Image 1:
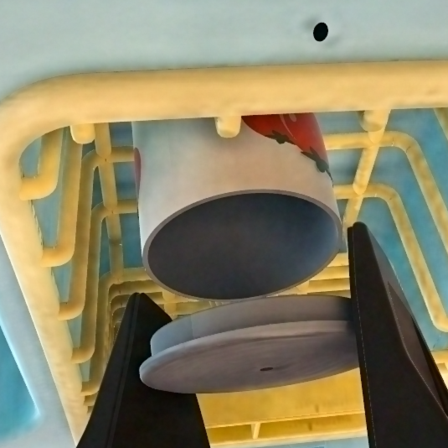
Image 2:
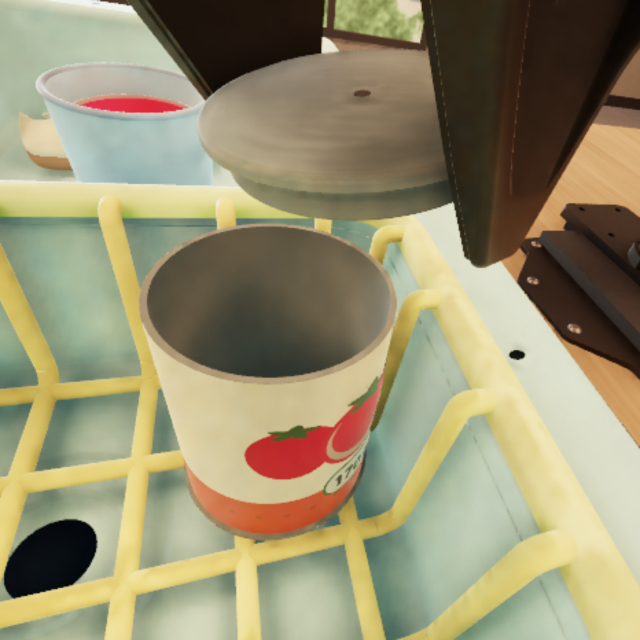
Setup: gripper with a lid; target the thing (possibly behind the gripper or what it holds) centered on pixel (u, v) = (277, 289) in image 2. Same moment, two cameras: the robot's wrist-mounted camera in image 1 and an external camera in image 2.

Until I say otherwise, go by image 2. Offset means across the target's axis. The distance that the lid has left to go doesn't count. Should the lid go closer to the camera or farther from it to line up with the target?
Closer
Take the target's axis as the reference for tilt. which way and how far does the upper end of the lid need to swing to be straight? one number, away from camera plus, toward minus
+3°
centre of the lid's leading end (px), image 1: (261, 329)
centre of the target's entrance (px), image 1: (243, 250)
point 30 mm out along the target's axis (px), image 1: (263, 375)
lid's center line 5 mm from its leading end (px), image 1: (264, 355)
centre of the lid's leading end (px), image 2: (367, 145)
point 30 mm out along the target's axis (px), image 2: (277, 118)
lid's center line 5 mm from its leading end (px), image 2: (365, 111)
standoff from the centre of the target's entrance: 26.8 mm
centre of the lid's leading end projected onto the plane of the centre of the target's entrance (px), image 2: (348, 282)
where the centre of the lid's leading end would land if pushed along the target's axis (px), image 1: (241, 213)
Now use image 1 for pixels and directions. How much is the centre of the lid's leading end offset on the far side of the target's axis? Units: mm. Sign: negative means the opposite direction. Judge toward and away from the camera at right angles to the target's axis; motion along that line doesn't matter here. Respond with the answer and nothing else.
-13.6
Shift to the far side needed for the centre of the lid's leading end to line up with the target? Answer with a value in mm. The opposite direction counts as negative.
13.6
